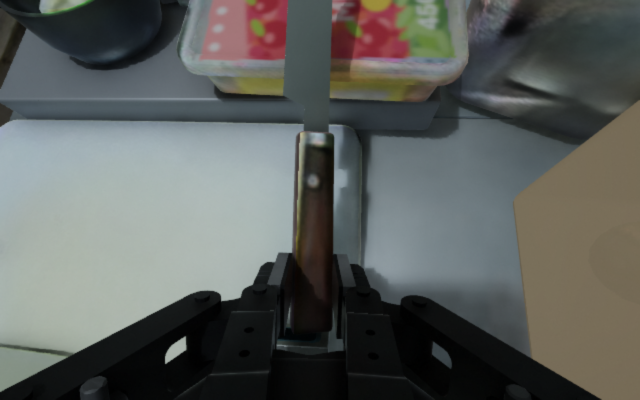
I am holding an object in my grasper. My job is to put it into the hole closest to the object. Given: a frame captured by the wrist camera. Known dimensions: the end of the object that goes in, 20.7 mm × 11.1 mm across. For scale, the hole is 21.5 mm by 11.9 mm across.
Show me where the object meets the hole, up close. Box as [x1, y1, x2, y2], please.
[210, 190, 420, 400]
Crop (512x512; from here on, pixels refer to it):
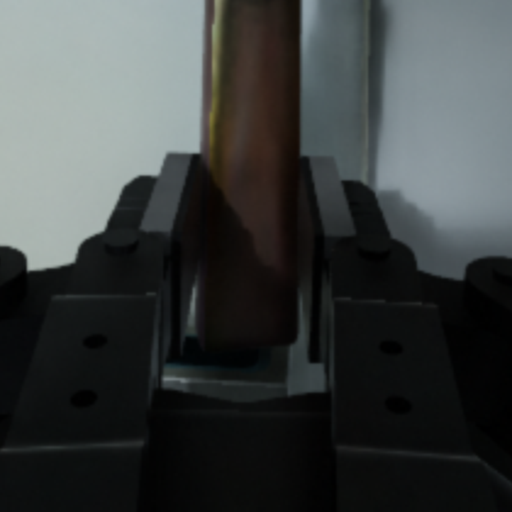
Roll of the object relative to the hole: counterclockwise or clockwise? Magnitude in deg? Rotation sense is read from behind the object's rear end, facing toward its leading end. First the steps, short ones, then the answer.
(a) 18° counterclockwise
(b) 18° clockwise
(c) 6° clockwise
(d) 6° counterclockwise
Across its leading end, its midline runs from (198, 345) to (292, 336)
Matched to the hole, that would run from (198, 338) to (294, 344)
So it's rolled about 18° counterclockwise
Answer: a
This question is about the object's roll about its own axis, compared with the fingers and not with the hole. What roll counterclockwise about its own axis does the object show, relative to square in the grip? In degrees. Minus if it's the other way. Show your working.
Across its leading end, its midline runs from (198, 345) to (292, 336)
Square in the fingers, that would run from (198, 340) to (294, 342)
So it's rolled about 13° counterclockwise
Answer: +13
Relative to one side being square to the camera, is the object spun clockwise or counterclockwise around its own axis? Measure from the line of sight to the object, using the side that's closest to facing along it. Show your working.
Across its leading end, its midline runs from (198, 345) to (292, 336)
Square to the camera, that would run from (198, 340) to (294, 342)
So it's rolled about 13° counterclockwise
Answer: Counterclockwise
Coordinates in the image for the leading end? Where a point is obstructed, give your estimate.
(246, 341)
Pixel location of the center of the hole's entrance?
(207, 351)
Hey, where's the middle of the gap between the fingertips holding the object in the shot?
(249, 214)
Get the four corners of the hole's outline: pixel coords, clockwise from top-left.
(161, 335), (261, 340), (256, 369), (149, 363)
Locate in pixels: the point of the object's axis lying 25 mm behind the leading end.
(248, 223)
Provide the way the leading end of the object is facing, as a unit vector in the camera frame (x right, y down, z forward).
[-0.02, 1.00, 0.09]
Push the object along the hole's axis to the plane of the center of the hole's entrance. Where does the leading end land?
(246, 351)
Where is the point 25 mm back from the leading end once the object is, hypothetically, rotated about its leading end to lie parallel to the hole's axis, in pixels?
(248, 222)
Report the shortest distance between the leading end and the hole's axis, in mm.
8.0
